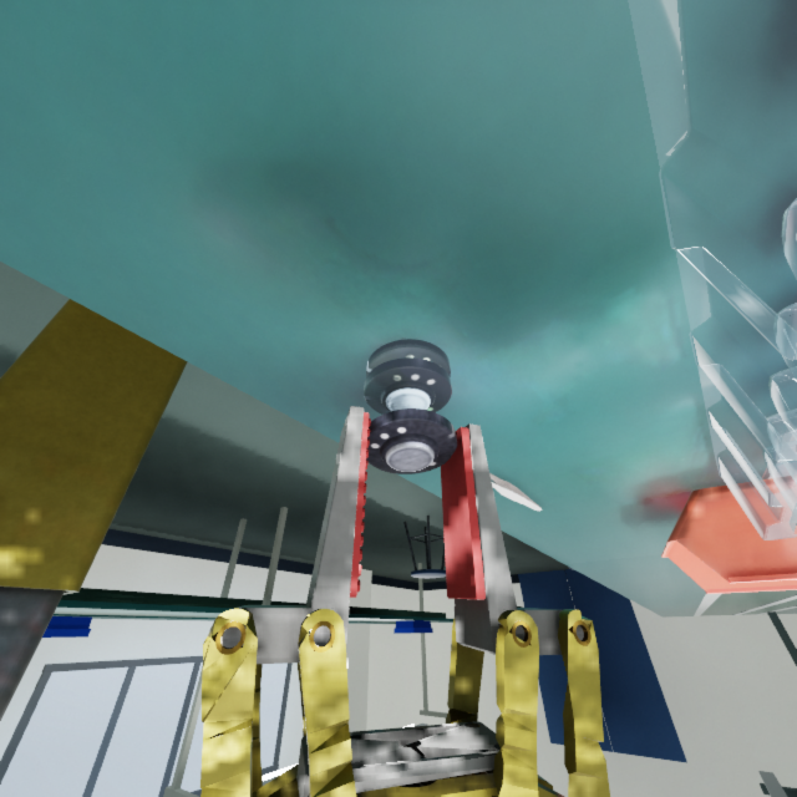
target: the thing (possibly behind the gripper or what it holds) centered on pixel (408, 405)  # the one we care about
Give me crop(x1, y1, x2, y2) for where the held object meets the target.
crop(330, 370, 470, 510)
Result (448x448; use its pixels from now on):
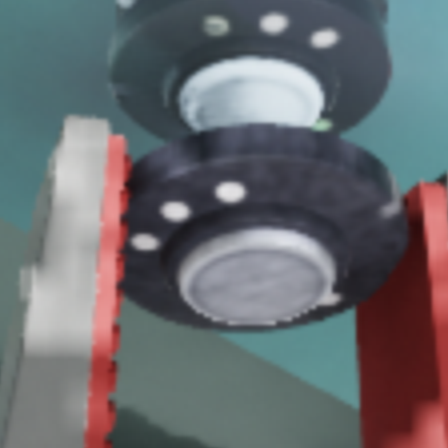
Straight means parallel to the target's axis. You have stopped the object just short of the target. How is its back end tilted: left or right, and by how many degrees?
Right, 2°
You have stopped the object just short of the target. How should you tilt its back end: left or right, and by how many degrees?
Left, 2°
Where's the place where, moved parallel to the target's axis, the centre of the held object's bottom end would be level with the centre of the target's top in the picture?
(249, 126)
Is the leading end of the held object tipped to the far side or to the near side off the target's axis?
far side
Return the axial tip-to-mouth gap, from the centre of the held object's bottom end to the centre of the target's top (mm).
13.6
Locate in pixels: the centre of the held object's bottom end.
(252, 219)
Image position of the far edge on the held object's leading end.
(255, 299)
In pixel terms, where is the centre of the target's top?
(251, 113)
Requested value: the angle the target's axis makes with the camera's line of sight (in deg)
56
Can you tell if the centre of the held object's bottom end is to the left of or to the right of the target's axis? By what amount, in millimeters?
0.2 mm left
